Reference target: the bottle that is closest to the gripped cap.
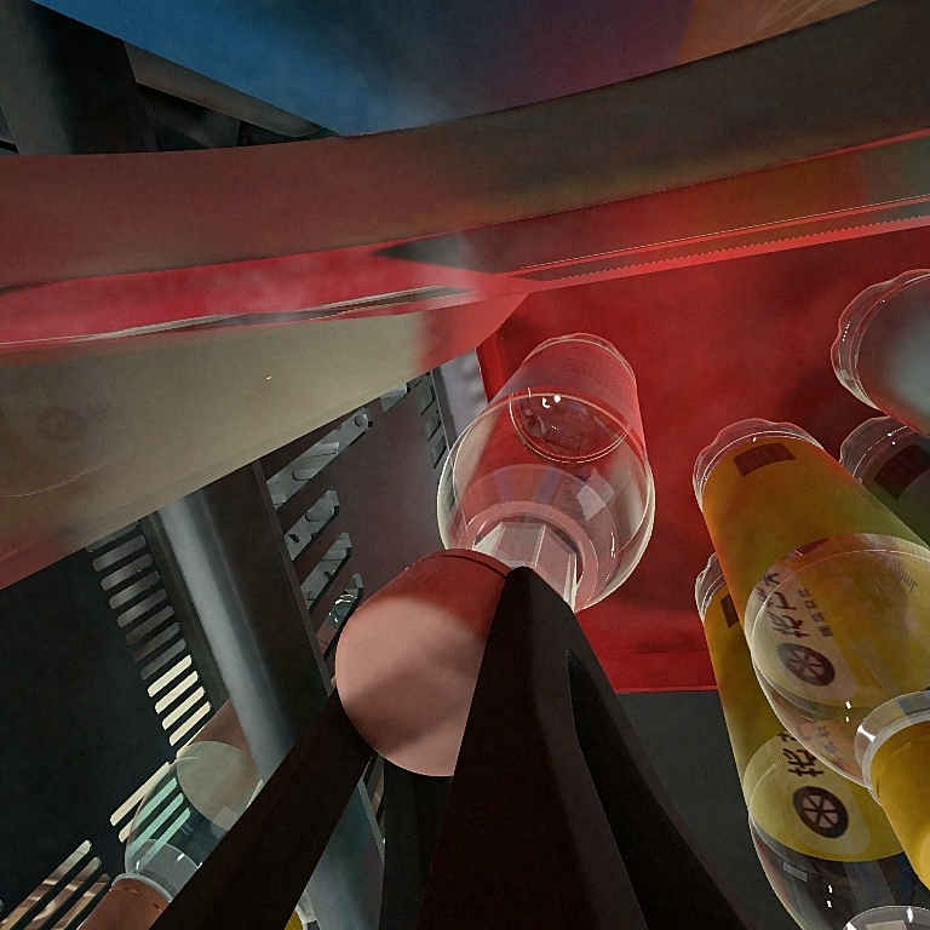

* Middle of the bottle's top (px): (512, 612)
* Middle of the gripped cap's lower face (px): (465, 629)
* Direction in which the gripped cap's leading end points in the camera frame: [0.34, -0.17, 0.92]
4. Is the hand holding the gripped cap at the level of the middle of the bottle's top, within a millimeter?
No
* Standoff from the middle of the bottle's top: 12.5 mm
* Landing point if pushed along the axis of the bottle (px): (479, 592)
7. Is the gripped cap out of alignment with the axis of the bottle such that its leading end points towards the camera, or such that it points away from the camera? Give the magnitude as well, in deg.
Away, 7°
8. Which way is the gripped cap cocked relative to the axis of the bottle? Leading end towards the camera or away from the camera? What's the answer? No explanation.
Away
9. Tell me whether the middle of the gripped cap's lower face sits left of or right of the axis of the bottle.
Left
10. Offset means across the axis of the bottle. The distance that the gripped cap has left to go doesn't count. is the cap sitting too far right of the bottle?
no
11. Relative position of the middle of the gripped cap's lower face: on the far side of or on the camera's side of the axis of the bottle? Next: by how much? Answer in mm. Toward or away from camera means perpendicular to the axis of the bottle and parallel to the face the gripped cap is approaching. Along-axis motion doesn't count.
Camera's side, 1.7 mm
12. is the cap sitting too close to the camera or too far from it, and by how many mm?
too close to the camera, 1.7 mm
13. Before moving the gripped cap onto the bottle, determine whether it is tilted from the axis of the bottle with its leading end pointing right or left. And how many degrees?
Right, 9°
